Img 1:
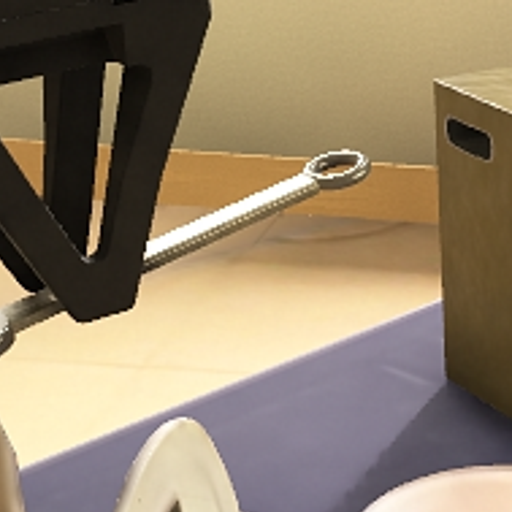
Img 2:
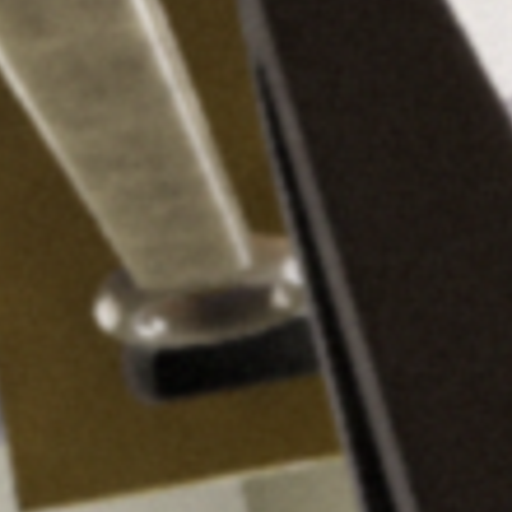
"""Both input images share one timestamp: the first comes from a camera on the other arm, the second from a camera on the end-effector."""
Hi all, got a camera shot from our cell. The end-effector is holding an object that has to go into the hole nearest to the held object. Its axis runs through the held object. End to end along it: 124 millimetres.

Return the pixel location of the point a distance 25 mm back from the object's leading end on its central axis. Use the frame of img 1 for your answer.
(285, 194)

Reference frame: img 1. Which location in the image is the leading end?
(365, 157)

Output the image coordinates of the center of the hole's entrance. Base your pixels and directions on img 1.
(468, 139)

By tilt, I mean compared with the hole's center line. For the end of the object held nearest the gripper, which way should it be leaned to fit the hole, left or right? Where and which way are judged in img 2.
right

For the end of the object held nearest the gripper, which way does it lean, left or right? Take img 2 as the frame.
left

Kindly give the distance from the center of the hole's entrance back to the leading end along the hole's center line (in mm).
32.3

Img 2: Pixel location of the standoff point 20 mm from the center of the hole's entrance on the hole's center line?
(231, 331)

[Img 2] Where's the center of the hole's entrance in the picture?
(242, 345)

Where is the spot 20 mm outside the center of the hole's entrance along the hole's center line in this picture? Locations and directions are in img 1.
(405, 151)

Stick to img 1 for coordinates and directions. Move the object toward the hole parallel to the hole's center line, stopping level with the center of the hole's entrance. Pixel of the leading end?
(468, 138)

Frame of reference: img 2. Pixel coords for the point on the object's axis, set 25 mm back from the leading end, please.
(177, 230)

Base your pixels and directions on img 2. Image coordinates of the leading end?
(224, 323)

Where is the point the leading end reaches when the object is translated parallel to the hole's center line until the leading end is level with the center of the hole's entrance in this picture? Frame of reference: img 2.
(243, 347)

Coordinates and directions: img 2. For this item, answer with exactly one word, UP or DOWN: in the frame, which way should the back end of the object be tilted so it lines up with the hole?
DOWN

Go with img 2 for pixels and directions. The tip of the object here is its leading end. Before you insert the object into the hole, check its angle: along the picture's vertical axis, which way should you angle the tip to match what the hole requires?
Up
